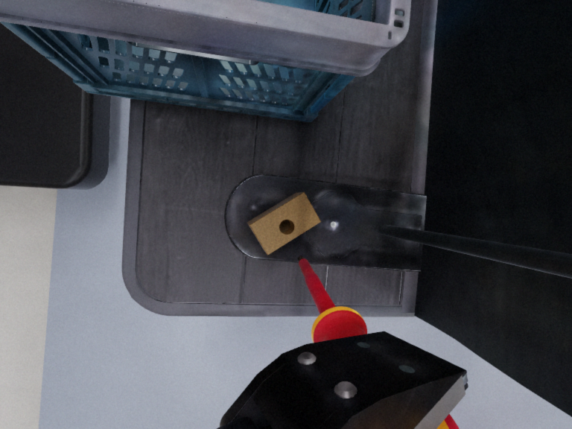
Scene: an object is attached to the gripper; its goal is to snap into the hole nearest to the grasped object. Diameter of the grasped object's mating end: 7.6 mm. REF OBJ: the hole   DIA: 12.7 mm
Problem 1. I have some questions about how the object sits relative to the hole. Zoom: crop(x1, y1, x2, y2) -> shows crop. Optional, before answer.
crop(230, 180, 350, 300)
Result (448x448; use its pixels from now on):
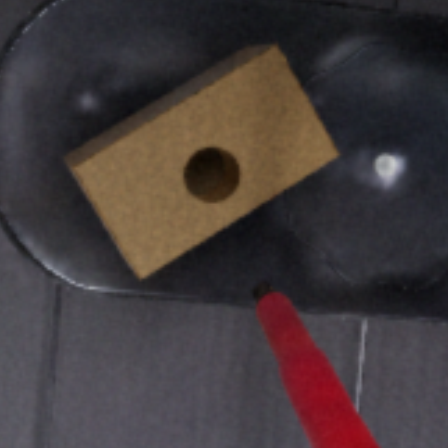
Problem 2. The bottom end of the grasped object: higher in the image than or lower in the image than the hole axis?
lower
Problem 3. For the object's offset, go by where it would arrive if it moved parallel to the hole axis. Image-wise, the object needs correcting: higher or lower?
Higher
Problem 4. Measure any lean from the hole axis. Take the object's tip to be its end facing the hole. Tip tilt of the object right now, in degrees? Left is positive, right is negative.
-4°
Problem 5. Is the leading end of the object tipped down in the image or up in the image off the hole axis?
up
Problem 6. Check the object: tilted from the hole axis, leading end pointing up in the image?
yes
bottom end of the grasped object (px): (261, 285)
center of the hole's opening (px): (212, 174)
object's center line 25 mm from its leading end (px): (281, 326)
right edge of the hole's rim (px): (240, 174)
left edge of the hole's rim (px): (183, 175)
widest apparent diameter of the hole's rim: 57 px
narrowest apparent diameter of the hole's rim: 55 px
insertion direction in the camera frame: [-0.19, -0.05, 0.98]
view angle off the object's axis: 21 deg
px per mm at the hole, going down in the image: 4.5
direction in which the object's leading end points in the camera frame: [-0.12, -0.19, 0.97]
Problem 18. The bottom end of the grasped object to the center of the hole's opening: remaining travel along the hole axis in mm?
Unclear when looking along the axis: roughly 0 to 25 mm. A look from the side would help.
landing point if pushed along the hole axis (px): (254, 280)
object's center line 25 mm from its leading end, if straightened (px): (290, 308)
